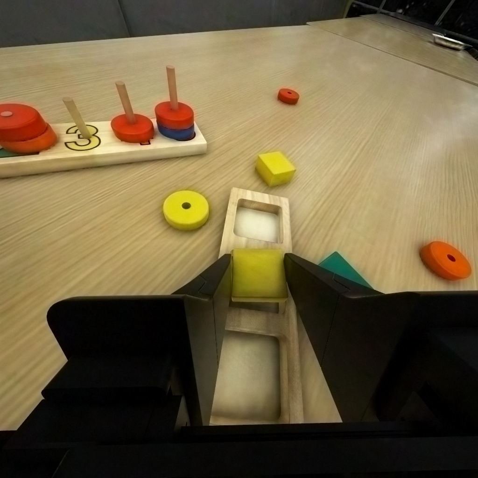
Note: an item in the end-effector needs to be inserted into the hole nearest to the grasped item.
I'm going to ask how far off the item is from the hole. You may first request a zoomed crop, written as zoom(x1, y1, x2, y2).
zoom(200, 220, 320, 340)
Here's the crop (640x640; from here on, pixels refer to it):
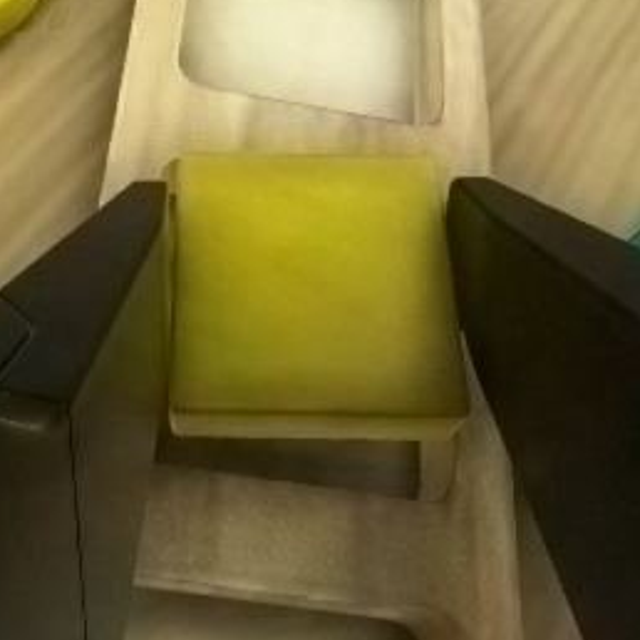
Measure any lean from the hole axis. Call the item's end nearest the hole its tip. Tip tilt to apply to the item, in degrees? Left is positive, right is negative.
+8.8°
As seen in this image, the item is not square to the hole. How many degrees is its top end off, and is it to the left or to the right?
8.8 degrees, to the left
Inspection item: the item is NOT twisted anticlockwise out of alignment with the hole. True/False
False
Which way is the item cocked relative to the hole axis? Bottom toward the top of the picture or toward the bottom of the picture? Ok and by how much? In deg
2.0° down
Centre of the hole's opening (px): [299, 315]
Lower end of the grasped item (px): [305, 307]
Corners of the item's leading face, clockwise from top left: [179, 190], [420, 194], [451, 442], [170, 438]
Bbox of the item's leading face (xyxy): [170, 190, 451, 442]
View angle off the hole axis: 23.7°
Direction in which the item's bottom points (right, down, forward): [-0.01, 0.55, 0.83]
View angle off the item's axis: 22.1°
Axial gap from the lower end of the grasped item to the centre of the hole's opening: 3.1 mm
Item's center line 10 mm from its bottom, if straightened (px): [326, 277]
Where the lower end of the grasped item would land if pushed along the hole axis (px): [299, 315]
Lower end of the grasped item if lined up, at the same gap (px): [305, 307]
